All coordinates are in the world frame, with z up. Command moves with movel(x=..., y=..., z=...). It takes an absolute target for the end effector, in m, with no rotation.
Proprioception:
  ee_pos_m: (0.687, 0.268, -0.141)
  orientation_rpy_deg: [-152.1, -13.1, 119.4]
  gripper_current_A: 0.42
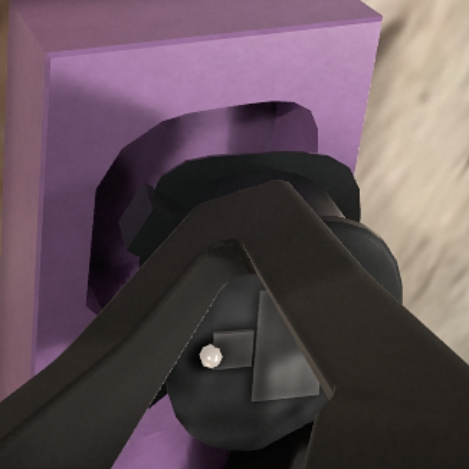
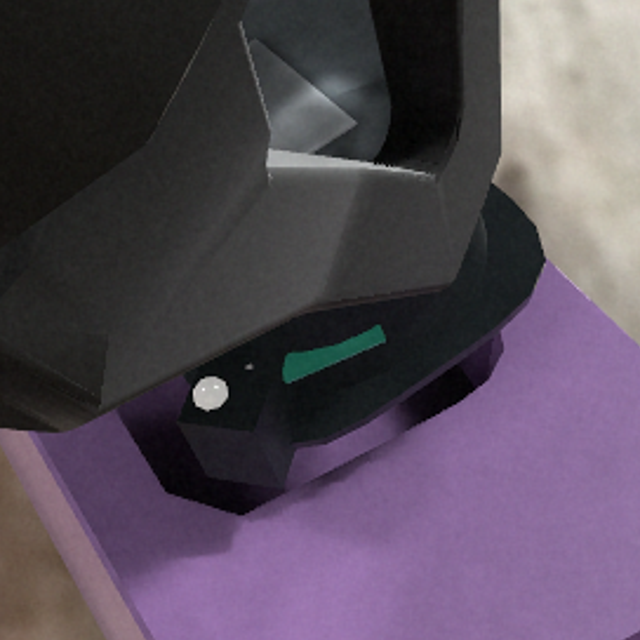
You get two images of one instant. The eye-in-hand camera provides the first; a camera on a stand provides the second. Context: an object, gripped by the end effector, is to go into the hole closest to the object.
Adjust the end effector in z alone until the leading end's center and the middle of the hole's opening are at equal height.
movel(x=0.687, y=0.268, z=-0.149)
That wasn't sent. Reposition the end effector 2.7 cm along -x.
movel(x=0.660, y=0.268, z=-0.141)
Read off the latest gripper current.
0.42 A
